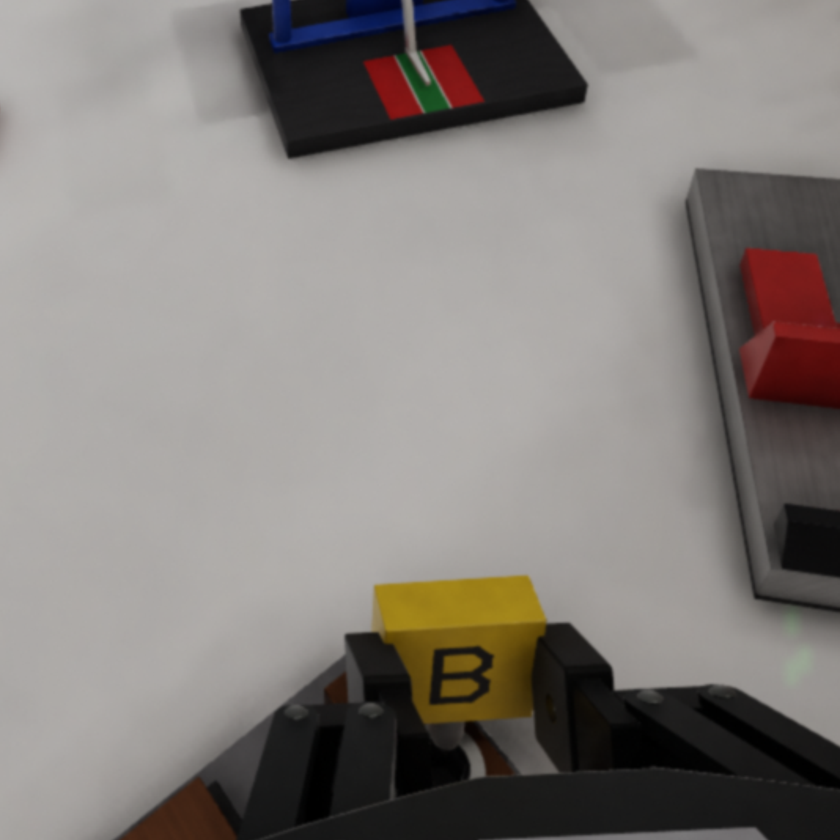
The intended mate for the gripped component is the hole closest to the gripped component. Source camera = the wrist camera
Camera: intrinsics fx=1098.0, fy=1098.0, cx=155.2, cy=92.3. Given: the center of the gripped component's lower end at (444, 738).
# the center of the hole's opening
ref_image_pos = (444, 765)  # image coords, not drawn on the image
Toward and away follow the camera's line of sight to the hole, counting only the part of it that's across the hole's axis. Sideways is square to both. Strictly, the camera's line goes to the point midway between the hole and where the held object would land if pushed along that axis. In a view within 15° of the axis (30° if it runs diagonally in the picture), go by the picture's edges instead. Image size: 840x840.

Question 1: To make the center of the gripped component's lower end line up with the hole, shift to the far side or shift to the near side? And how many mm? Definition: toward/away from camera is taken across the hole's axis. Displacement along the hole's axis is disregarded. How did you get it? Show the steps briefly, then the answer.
Bottom at (444, 738), hole at (444, 765)
Gap along the axis ≈ 2.1 mm
Pushed straight in, it lands at (444, 743)
Its miss has a component of 21.2 px to the far side
Scale that way ≈ 6.02 px/mm
Offset = 21.2 / 6.02 = 3.5 mm
=> near side, 3.5 mm

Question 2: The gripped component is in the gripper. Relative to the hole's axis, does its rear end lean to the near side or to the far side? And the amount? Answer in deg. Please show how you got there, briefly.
If it were straight, the gripped component would be seen about 19° from end-on
It's seen about 35° from end-on
Its rear end leans 35 - 19 = 16° to the far side, so its bottom points to the near side
=> far side, 16 deg
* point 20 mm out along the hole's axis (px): (451, 723)
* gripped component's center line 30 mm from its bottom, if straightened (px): (456, 671)
